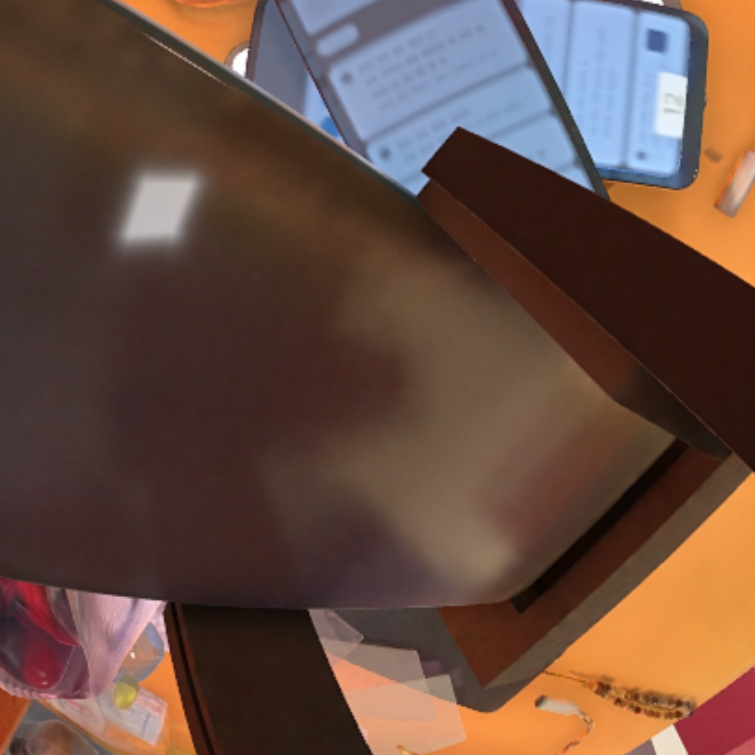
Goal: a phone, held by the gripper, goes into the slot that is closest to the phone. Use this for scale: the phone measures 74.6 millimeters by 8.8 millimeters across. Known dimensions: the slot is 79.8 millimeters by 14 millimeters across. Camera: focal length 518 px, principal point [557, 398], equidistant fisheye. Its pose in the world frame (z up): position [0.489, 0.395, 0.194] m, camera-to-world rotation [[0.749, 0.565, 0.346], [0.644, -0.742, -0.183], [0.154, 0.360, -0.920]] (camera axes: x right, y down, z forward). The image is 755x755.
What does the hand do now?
It's lined up and straight, so slide it straight in.

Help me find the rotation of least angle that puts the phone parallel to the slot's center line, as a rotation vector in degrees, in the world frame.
[0, -1, 0]

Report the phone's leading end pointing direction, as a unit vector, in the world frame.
[0.82, 0.00, -0.57]

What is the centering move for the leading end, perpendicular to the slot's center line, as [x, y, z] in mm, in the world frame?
[0.0, 0.0, 0.0]
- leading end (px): [592, 507]
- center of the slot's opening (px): [597, 508]
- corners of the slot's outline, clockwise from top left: [679, 385], [715, 417], [519, 615], [496, 579]
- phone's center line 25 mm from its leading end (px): [541, 497]
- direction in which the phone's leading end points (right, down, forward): [0.52, 0.26, 0.81]
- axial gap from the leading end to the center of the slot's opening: 0.003 m
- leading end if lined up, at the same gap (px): [592, 507]
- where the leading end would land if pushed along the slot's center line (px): [597, 508]
